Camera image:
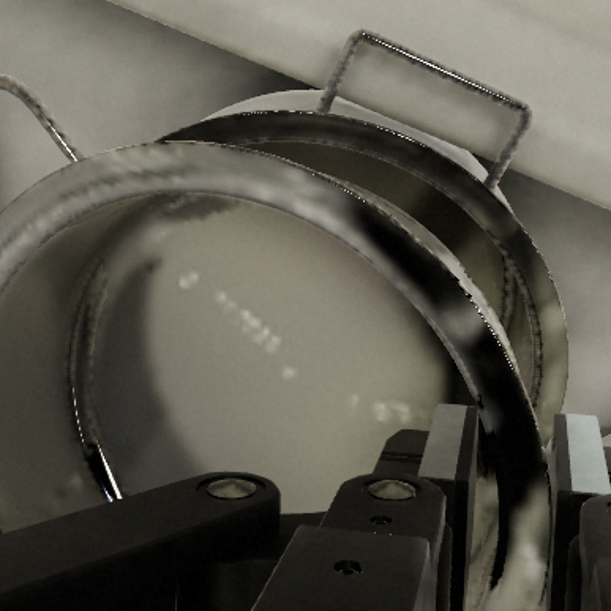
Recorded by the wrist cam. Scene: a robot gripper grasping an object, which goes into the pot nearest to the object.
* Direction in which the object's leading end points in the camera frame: [0.35, -0.24, 0.91]
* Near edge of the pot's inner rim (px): [361, 149]
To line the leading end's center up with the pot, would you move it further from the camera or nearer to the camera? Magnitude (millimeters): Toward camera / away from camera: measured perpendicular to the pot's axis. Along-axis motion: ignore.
Further, 1.1 mm
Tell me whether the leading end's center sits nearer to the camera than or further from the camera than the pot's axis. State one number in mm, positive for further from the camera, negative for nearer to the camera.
-1.1
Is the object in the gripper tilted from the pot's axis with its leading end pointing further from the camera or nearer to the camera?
Further
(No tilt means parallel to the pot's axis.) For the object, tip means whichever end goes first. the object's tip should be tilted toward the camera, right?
yes
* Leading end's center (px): [282, 405]
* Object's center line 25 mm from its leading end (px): [221, 465]
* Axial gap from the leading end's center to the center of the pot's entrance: 15.6 mm
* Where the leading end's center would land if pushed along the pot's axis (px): [296, 358]
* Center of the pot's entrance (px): [298, 364]
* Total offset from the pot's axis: 1.2 mm
